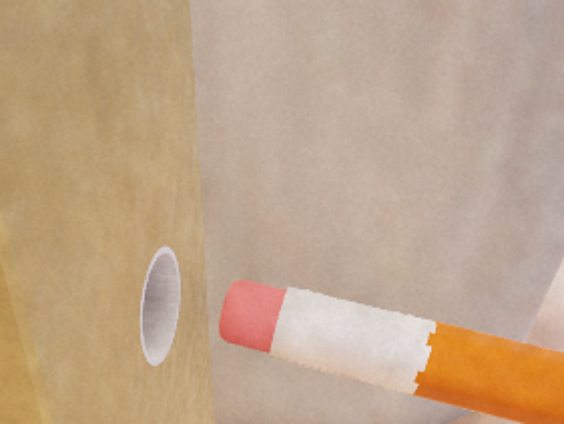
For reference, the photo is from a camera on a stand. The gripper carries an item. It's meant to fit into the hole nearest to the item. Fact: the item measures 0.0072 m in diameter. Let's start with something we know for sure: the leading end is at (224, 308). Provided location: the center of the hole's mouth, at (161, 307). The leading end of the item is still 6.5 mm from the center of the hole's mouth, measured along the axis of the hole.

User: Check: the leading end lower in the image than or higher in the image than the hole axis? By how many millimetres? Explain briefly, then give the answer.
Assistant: Leading end at (224, 308), hole at (161, 307)
Gap along the axis ≈ 6.5 mm
Pushed straight in, it lands at (162, 301)
Its miss has a component of 5.4 px up in the image
Scale that way ≈ 10.22 px/mm
Offset = 5.4 / 10.22 = 0.5 mm
Answer: Higher, 0.5 mm
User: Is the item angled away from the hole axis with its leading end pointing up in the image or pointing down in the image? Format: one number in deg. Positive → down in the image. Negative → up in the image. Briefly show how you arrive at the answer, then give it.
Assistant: Leading end at (224, 308)
30 mm back along its center line: (535, 386)
If it were straight, that would be at (557, 345)
The difference has a component of 44.9 px down in the image
At about 11.44 px/mm, that's 44.9 / 11.44 = 3.9 mm
Its tail end leans asin(3.9 / 30) = 7° that way, so its leading end points up in the image
Answer: -7
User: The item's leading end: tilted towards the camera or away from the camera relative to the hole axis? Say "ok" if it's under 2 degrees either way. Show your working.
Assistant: If it were straight, the item would be seen about 75° from end-on
It's seen about 83° from end-on
Its tail end leans 83 - 75 = 8° away from the camera, so its leading end points towards the camera
Answer: Towards
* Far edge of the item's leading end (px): (228, 308)
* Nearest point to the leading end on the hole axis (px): (223, 314)
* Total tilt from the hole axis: 11 degrees
